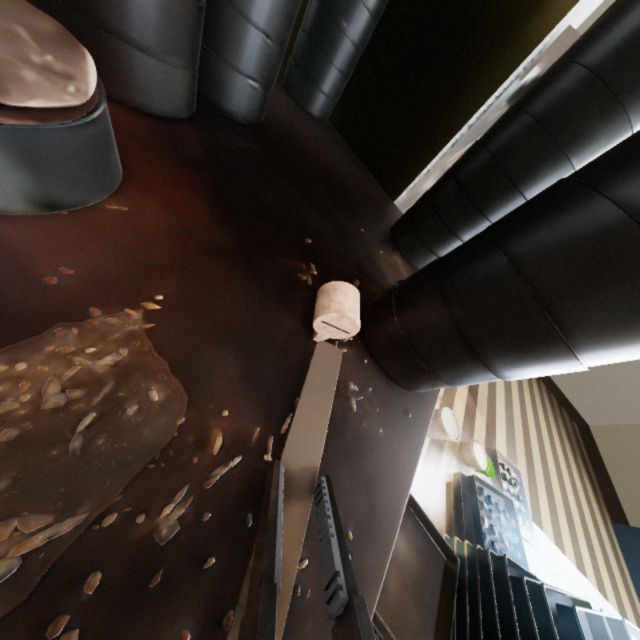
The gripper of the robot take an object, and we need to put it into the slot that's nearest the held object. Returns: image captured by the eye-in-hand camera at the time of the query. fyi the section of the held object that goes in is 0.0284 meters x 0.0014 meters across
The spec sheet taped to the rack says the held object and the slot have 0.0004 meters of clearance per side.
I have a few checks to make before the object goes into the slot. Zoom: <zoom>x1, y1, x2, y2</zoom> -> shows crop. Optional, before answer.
<zoom>270, 310, 450, 490</zoom>
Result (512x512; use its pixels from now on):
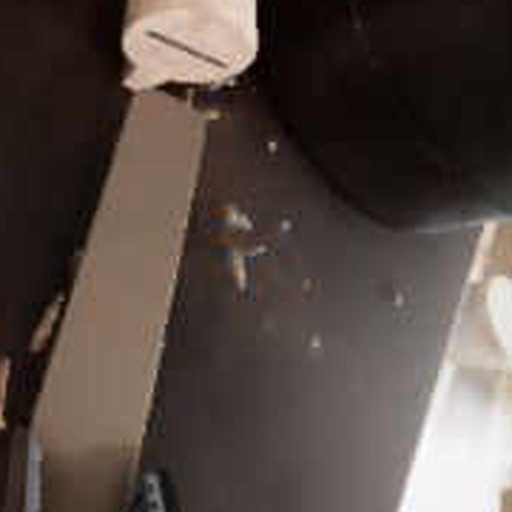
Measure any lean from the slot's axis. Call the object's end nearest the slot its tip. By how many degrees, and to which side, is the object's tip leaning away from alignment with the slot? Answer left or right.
8.6 degrees, right
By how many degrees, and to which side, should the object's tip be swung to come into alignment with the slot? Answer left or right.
8.6 degrees, left
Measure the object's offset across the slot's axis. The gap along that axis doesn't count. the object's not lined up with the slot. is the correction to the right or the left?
to the right
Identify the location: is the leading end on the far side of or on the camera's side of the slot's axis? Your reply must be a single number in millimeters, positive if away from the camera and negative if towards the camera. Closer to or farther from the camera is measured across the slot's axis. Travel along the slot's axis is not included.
7.4
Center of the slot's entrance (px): [187, 50]
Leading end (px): [173, 97]
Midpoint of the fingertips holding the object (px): [83, 473]
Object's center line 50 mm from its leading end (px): [135, 246]
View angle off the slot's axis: 57.6 deg
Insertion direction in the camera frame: [0.11, -0.82, 0.56]
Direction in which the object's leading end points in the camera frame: [0.25, -0.80, 0.54]
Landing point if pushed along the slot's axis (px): [176, 60]
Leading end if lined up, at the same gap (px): [185, 87]
